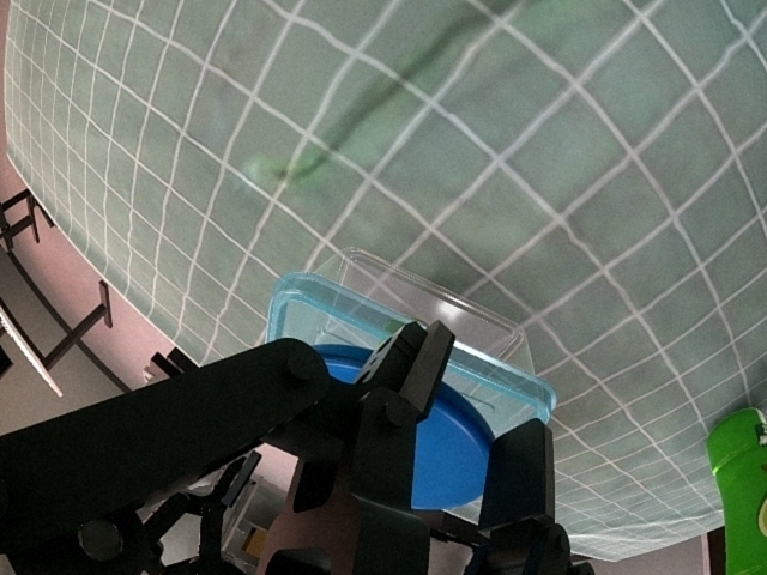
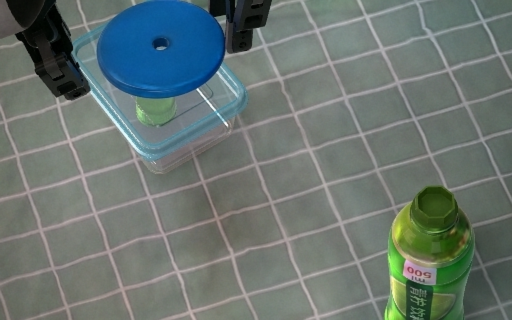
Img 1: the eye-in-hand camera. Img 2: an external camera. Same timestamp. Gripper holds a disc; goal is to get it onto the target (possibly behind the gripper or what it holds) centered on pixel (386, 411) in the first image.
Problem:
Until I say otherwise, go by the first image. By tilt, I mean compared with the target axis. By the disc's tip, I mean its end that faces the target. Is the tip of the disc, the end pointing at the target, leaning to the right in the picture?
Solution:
Yes
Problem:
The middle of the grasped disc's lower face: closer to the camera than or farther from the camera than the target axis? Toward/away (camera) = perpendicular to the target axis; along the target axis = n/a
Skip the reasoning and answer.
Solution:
Closer
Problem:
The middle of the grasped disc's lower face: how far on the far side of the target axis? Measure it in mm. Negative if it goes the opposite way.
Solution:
-8.1
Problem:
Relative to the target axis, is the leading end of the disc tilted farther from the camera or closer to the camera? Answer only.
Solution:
Farther
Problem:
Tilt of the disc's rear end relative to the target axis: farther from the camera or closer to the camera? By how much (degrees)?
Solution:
Closer, 4°
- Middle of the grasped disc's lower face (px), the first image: (377, 434)
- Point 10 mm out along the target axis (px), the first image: (380, 428)
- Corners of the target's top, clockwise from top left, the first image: (271, 276), (567, 411), (455, 482), (259, 397)
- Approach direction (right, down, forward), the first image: [0.28, -0.57, 0.77]
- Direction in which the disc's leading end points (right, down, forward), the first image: [0.37, -0.49, 0.79]
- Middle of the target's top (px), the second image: (156, 70)
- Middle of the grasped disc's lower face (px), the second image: (161, 52)
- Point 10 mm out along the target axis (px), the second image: (155, 63)
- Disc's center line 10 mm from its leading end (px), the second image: (160, 44)
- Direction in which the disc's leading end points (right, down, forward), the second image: [0.06, 0.64, 0.76]
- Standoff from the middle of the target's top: 18.2 mm
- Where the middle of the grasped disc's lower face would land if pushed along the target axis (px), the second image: (163, 65)
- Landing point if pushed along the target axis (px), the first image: (389, 403)
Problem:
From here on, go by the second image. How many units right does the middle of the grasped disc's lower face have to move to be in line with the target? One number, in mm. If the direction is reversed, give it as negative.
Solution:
-6.4
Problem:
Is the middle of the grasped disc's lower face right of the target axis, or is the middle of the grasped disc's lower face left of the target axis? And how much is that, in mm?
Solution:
Right, 6.4 mm
